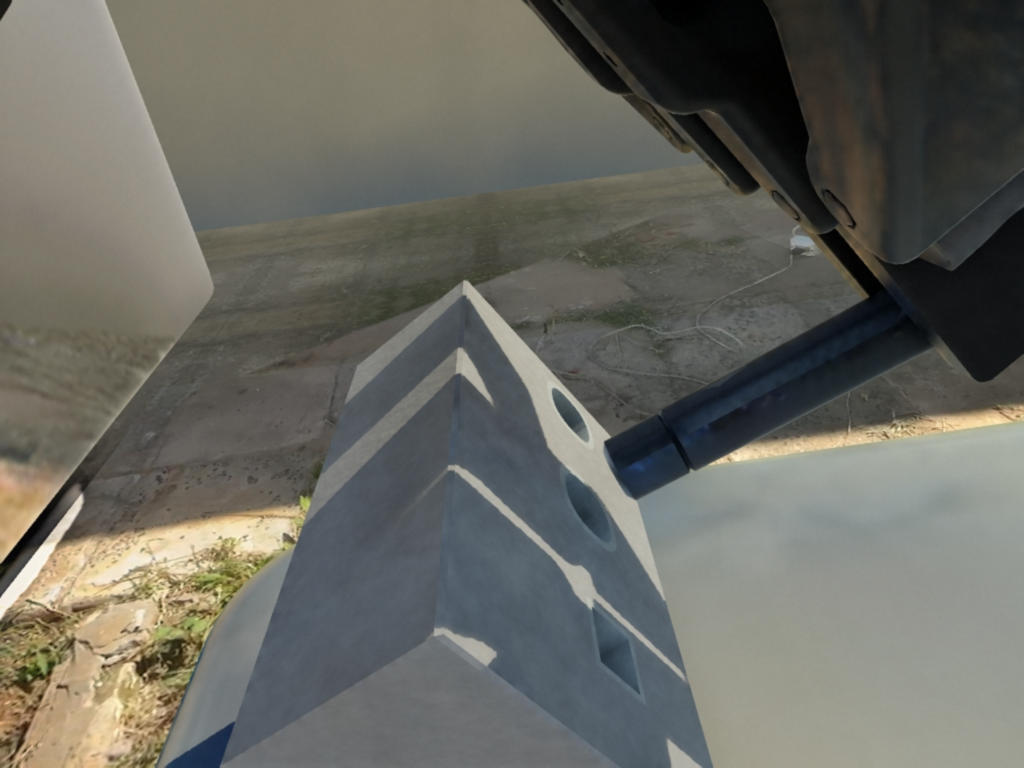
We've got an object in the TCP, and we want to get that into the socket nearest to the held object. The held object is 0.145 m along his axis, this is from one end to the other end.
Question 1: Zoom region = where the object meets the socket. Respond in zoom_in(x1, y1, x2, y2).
zoom_in(520, 290, 850, 620)
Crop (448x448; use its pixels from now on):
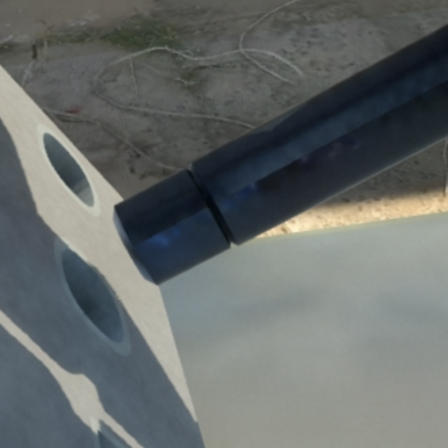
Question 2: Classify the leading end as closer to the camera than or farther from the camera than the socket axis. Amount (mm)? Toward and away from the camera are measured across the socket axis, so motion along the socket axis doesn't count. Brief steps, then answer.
Leading end at (128, 249), socket at (92, 294)
Gap along the axis ≈ 5.9 mm
Pushed straight in, it lands at (91, 273)
Its miss has a component of 10.2 px farther from the camera
Scale that way ≈ 2.39 px/mm
Offset = 10.2 / 2.39 = 4.3 mm
Answer: 4.3 mm farther
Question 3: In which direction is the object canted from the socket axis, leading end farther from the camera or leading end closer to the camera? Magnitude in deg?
10 deg closer
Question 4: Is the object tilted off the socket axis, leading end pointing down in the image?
No
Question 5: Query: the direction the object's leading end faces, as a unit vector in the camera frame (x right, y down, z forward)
[-0.86, 0.48, 0.14]
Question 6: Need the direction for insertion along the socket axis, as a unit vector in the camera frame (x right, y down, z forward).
[-0.77, 0.56, 0.30]
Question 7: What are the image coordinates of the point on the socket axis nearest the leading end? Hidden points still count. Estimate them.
(131, 270)
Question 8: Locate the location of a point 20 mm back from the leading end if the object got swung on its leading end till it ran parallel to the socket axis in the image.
(263, 162)
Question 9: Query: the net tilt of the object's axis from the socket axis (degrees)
11
